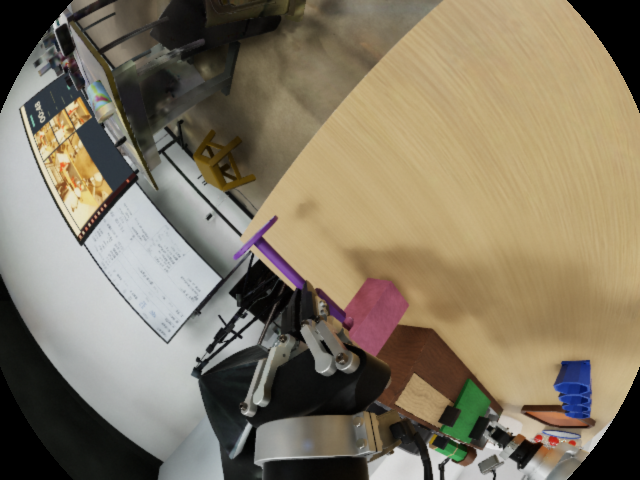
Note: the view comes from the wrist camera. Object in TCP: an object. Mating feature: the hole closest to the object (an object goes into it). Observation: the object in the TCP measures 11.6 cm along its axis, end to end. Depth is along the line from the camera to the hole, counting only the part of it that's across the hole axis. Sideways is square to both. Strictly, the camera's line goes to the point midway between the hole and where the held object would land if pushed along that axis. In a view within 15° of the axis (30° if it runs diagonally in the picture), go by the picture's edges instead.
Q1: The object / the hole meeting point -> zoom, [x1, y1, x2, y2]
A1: [300, 250, 400, 350]
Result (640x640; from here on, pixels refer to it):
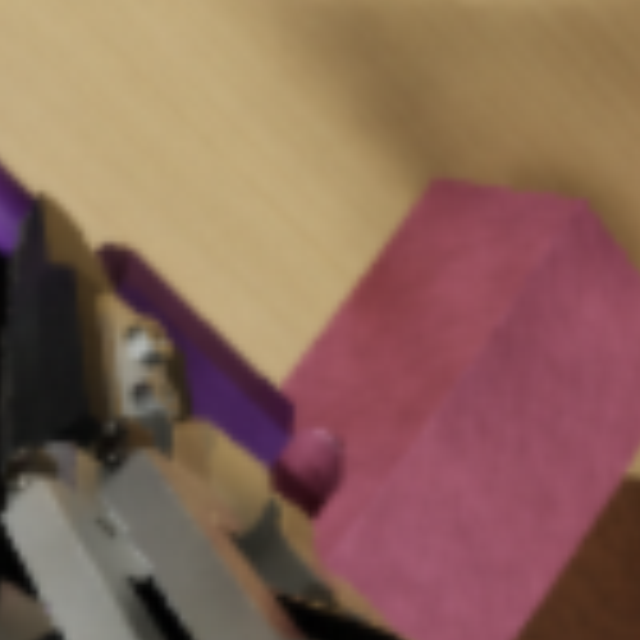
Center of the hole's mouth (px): (286, 485)
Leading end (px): (251, 450)
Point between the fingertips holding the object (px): (24, 218)
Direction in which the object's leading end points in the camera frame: [0.66, 0.72, 0.23]
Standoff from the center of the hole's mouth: 12 mm
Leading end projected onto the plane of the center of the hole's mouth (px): (297, 491)

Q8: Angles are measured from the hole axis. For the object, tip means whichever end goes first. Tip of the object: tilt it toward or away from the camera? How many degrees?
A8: Away, 5.7°

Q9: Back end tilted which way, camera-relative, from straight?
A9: Away from the camera.

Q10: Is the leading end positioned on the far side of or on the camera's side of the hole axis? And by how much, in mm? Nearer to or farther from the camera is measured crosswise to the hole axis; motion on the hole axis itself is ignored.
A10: Camera's side, 3 mm
